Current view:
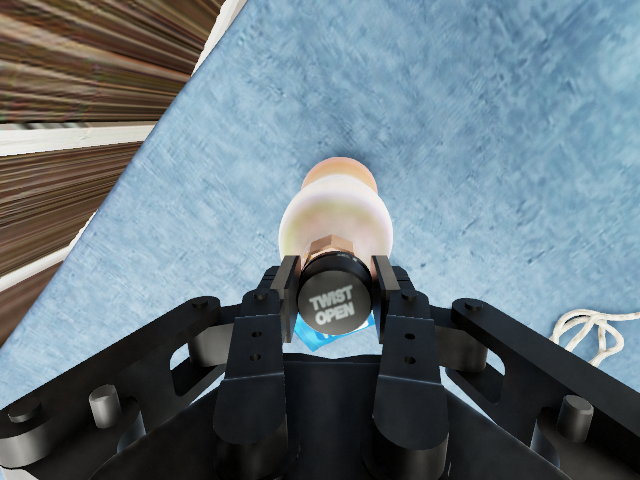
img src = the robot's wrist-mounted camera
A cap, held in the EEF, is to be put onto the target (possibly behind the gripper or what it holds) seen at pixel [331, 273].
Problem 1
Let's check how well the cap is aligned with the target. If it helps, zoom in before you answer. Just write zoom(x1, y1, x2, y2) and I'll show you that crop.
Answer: zoom(290, 230, 410, 350)
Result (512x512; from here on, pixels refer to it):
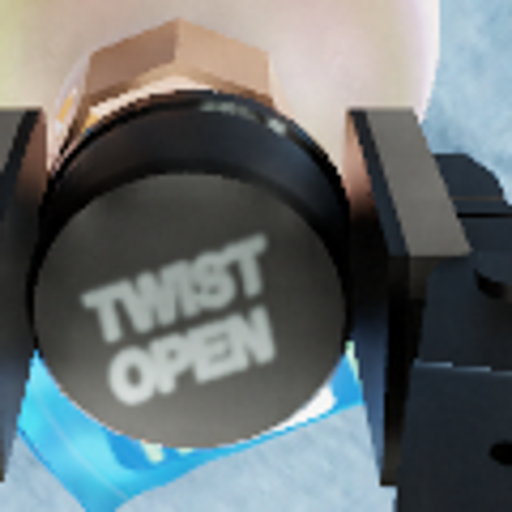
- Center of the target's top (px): (177, 184)
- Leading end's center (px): (195, 235)
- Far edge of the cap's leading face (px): (190, 373)
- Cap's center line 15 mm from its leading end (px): (193, 306)
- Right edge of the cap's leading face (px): (353, 242)
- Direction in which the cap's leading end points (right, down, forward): [0.06, -0.32, 0.95]
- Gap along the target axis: 2.0 mm
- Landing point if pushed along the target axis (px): (195, 227)
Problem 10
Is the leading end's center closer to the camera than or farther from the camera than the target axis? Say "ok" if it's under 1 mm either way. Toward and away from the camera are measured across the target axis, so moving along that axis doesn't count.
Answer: Farther
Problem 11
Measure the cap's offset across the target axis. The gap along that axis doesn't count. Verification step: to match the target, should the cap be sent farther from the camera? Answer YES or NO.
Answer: NO
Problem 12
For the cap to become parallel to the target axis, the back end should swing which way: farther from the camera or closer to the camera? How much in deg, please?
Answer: Farther, 1 degree
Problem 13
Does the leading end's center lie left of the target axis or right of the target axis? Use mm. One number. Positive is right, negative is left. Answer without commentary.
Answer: 2.0
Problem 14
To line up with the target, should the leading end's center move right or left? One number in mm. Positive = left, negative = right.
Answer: 2.0
